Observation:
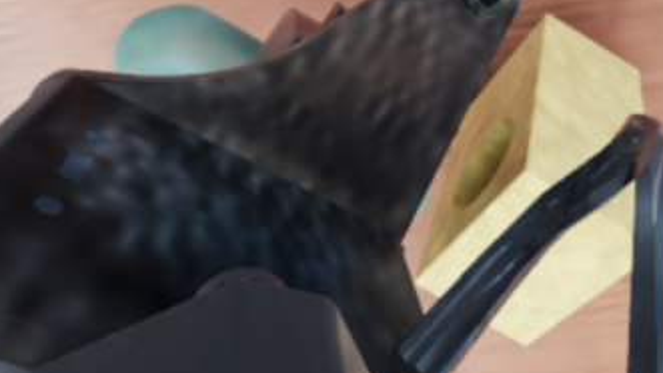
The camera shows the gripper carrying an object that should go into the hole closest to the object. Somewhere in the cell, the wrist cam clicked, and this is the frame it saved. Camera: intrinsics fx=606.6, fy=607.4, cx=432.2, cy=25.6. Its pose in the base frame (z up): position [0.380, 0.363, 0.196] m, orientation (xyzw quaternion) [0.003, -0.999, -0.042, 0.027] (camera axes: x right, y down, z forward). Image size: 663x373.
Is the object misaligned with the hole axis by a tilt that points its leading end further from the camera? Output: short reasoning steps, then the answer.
If it were straight, the object would be seen about 77° from end-on
It's seen about 67° from end-on
Its back end leans 77 - 67 = 10° nearer to the camera, so its leading end points further from the camera
So: yes

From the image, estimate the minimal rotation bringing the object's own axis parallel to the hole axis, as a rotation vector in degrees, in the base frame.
[5, 8, 4]

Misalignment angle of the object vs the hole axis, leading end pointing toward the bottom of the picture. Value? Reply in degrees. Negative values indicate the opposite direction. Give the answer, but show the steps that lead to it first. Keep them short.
Leading end at (420, 204)
50 mm back along its center line: (237, 93)
If it were straight, that would be at (236, 97)
The difference has a component of 5.9 px toward the top of the picture
At about 4.62 px/mm, that's 5.9 / 4.62 = 1.3 mm
Its back end leans asin(1.3 / 50) = 1° that way, so its leading end points toward the bottom of the picture
So: 1

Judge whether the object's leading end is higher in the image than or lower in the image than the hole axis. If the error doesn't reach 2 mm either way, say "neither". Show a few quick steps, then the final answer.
Leading end at (420, 204), hole at (482, 164)
Gap along the axis ≈ 8.7 mm
Pushed straight in, it lands at (451, 222)
Its miss has a component of 66.2 px toward the bottom of the picture
Scale that way ≈ 4.22 px/mm
Offset = 66.2 / 4.22 = 15.7 mm
So: lower

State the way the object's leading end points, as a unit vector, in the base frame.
[-0.80, 0.57, -0.17]

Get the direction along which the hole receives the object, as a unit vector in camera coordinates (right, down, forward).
[0.85, 0.52, 0.09]

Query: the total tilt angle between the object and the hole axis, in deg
11°
